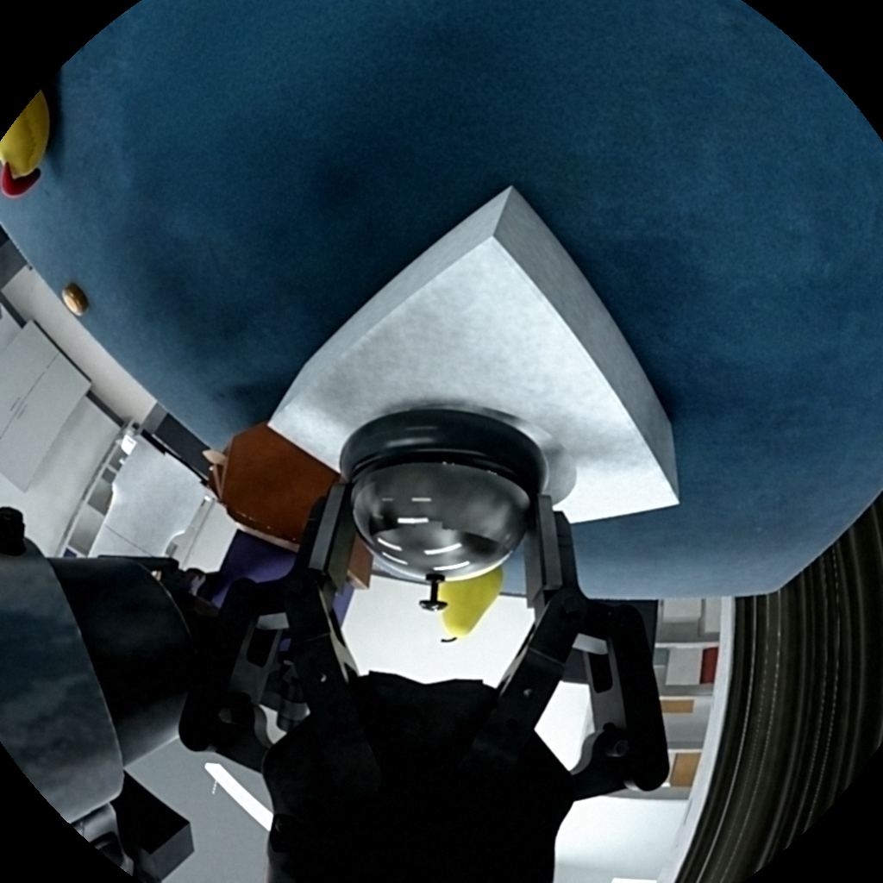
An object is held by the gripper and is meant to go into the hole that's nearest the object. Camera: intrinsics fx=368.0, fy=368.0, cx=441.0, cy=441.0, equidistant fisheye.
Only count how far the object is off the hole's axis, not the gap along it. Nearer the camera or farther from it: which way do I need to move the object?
Farther from it.
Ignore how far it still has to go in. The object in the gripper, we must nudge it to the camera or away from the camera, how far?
Away from the camera, 4.7 mm.
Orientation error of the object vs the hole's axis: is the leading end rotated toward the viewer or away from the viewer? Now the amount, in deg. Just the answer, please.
away, 2°
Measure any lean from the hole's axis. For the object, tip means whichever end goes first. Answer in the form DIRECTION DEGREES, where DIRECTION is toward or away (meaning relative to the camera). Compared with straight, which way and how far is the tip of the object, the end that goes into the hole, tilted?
away 2
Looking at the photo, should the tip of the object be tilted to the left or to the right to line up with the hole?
To the right.
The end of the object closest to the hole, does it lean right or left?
It leans left.
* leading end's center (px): (443, 474)
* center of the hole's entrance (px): (475, 470)
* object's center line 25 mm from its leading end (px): (438, 533)
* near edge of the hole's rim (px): (495, 409)
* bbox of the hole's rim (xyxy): [379, 403, 576, 514]
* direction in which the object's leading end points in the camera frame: [0.07, -0.82, 0.57]
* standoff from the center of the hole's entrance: 8.0 mm
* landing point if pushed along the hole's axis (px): (448, 457)
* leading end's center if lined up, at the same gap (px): (471, 487)
